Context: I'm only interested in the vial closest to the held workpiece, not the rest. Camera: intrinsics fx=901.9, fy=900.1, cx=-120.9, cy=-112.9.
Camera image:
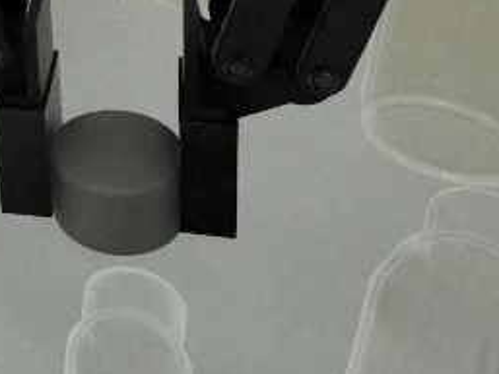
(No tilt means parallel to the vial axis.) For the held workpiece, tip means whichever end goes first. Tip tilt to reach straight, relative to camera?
3° toward the camera.
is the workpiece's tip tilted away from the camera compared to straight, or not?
yes
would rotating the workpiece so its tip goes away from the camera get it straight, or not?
no
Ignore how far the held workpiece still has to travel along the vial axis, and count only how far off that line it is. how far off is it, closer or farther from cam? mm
farther, 1 mm
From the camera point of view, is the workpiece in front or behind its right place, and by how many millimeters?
Behind, 1 mm
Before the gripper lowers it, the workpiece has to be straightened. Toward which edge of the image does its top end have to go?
Right
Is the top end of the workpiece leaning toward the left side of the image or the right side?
Left side
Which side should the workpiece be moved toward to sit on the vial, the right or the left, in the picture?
right
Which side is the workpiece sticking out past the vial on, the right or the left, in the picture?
left
